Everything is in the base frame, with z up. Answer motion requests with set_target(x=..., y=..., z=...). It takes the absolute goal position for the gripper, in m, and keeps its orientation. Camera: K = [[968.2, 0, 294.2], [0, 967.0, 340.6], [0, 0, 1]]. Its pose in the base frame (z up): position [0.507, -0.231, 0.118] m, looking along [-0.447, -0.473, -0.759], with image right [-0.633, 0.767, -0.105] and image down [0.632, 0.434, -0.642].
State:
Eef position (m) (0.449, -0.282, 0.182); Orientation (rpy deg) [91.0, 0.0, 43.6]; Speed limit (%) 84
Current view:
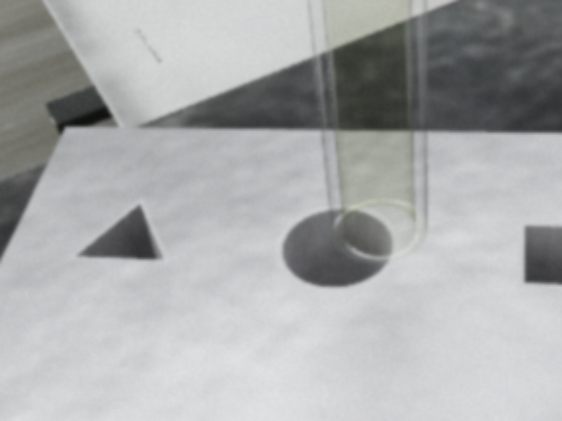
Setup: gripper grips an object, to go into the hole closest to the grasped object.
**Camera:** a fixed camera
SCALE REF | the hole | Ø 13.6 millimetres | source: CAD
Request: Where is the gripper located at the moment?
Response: (0.449, -0.282, 0.182)

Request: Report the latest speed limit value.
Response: 84%

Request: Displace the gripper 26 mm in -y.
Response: set_target(x=0.449, y=-0.308, z=0.182)

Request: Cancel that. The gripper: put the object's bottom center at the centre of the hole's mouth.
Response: set_target(x=0.446, y=-0.291, z=0.172)
